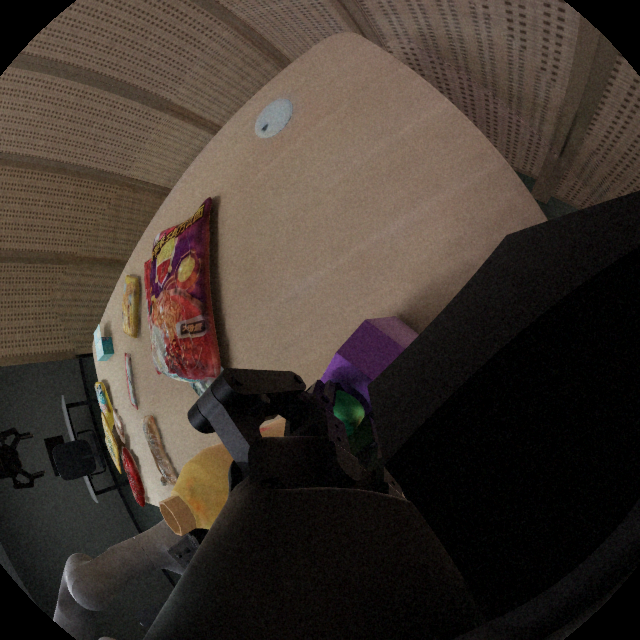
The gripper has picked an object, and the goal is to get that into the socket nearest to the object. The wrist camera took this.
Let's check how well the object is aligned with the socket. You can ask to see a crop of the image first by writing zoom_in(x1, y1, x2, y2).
zoom_in(310, 350, 410, 450)
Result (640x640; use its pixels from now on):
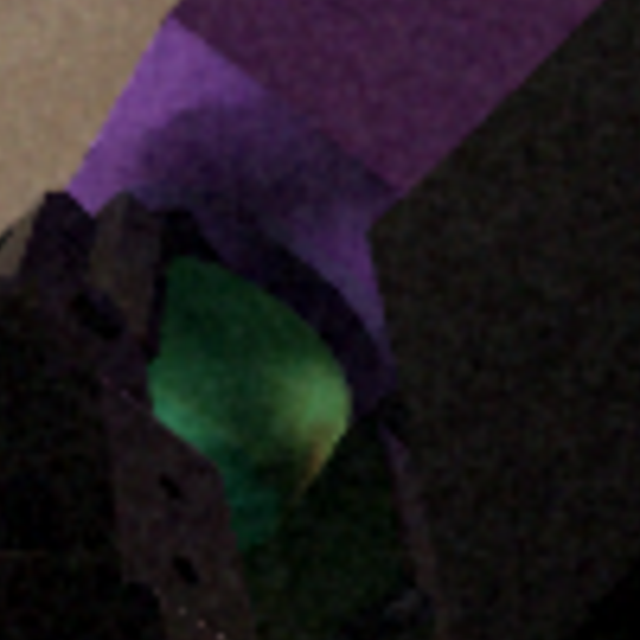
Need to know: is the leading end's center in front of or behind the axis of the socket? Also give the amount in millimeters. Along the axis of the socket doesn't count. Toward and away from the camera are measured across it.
0.3 mm in front
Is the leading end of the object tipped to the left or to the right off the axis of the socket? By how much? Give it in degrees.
3° left
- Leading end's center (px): [224, 350]
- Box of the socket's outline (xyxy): [118, 208, 382, 427]
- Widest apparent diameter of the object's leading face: 285 px
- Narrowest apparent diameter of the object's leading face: 141 px
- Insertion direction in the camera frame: [0.57, -0.52, 0.63]
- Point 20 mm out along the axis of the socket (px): [148, 451]
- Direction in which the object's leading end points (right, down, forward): [0.52, -0.55, 0.65]
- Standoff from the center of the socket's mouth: 4.8 mm
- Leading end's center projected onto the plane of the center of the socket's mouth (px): [247, 321]
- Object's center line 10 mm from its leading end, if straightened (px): [175, 415]
